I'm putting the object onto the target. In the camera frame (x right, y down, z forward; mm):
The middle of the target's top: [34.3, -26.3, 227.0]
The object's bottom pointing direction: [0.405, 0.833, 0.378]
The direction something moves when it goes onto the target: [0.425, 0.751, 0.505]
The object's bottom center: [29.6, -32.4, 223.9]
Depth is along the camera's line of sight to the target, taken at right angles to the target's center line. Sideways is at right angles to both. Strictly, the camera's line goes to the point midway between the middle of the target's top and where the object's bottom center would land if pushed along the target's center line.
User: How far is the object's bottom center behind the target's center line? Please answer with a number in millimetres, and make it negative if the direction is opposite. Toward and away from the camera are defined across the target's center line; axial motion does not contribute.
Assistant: 0.9
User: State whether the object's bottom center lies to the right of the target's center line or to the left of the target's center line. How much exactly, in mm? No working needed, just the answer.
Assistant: 1.3 mm left
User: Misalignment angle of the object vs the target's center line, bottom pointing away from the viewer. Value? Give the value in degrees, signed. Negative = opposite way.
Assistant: -9
